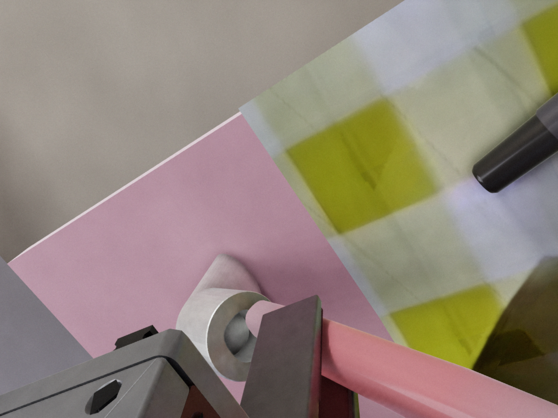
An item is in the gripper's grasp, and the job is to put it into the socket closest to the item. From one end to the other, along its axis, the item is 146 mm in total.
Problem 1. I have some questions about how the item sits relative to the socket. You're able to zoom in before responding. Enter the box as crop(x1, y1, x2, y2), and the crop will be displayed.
crop(180, 230, 360, 410)
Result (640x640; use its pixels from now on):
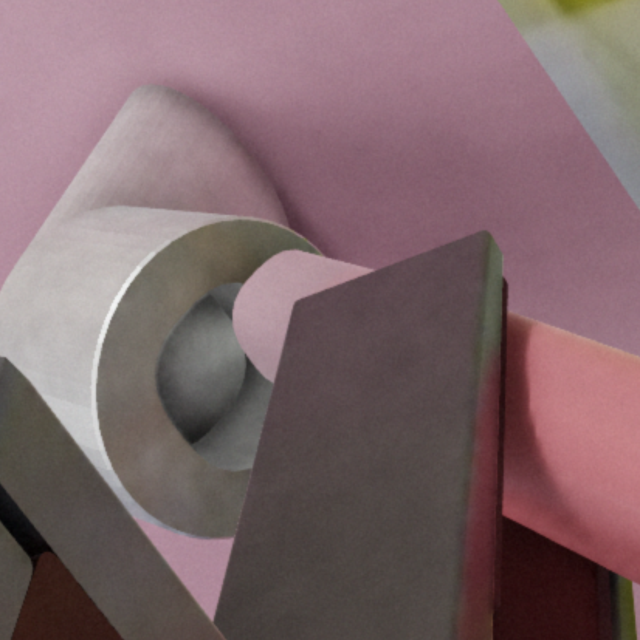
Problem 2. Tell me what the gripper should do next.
Swing the item's back end 7 degrees toward the top of the picture, pivoting on its leading end. Move the item 8 mm toward the bottom of the picture and 4 mm to the far side. Then slide it straight in.
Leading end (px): (284,315)
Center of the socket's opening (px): (235,376)
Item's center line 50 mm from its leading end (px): (552,430)
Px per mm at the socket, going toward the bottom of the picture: 8.2
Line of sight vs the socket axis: 32 degrees
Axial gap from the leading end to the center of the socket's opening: 14 mm
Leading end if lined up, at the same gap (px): (294,390)
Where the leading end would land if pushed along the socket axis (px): (226,306)
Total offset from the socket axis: 9 mm
